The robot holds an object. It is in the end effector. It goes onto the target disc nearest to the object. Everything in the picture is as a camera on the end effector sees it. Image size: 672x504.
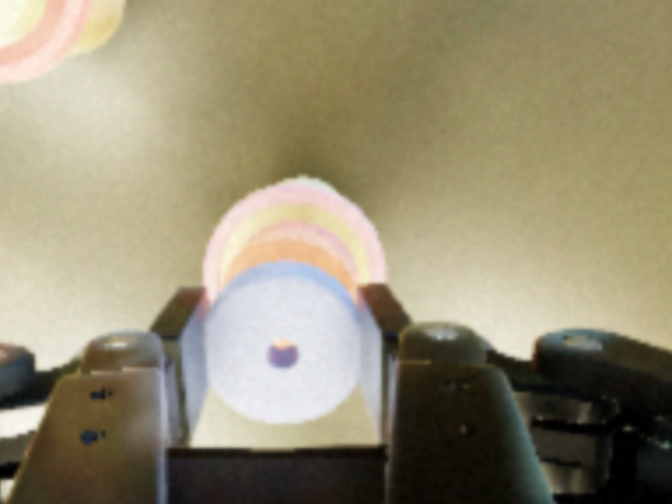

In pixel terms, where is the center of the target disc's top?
(288, 307)

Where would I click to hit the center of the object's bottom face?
(283, 333)

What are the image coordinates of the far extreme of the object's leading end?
(274, 400)

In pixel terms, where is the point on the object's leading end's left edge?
(204, 325)

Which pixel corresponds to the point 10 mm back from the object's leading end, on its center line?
(283, 352)

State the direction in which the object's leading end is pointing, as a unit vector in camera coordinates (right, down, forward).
[0.02, -0.40, 0.91]

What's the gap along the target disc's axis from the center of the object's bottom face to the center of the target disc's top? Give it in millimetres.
15.6 mm

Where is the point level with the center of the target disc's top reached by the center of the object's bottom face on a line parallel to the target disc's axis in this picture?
(286, 307)

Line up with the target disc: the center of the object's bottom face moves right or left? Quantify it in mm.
right, 0.5 mm

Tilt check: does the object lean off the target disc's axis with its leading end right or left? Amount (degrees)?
left, 3°
